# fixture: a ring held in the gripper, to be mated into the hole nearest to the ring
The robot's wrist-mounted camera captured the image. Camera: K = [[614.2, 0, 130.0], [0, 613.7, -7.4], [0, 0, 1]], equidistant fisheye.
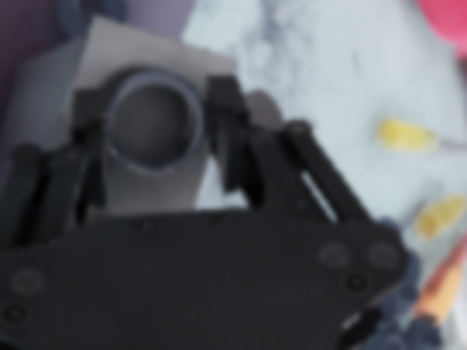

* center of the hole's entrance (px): (139, 113)
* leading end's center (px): (154, 125)
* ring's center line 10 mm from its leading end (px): (156, 121)
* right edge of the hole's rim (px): (192, 113)
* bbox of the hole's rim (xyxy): [86, 62, 191, 165]
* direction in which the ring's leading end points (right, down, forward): [0.00, 0.33, 0.94]
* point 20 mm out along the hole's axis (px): (141, 103)

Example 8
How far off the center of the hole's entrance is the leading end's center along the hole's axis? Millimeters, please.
Can't tell exactly when looking along the axis: about 0 to 16 mm. A look from the side would settle it.
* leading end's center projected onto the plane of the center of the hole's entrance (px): (154, 125)

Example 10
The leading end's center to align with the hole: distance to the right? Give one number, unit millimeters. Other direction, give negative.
-4.6

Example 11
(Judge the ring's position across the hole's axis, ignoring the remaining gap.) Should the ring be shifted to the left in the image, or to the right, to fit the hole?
It should be shifted to the left.

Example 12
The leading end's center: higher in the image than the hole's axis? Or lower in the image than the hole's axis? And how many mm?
lower, 3.9 mm
